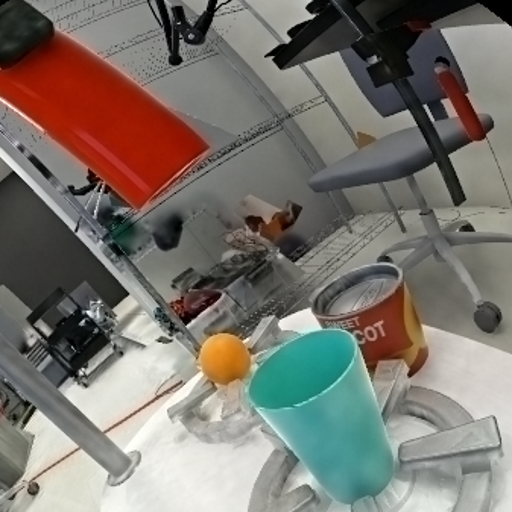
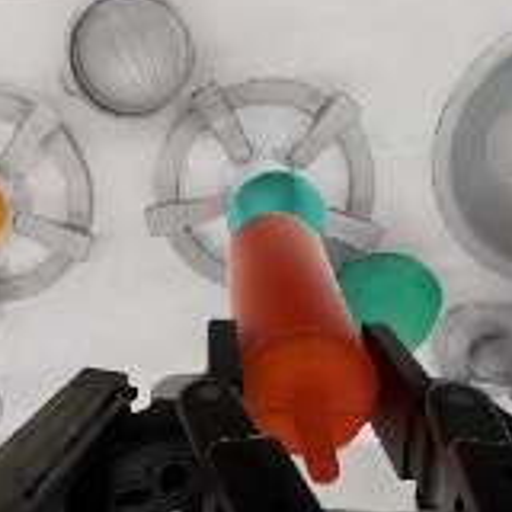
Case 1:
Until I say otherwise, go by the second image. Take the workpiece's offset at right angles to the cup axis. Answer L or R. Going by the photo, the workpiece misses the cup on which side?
L
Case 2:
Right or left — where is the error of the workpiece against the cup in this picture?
Left
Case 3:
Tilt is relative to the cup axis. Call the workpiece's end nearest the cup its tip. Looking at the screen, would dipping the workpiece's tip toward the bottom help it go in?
Yes
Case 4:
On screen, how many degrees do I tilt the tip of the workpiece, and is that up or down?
6°, down
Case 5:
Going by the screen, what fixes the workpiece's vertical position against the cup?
Bring it lower
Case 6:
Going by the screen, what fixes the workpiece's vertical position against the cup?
Bring it lower
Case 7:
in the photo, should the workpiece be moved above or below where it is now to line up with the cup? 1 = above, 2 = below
2
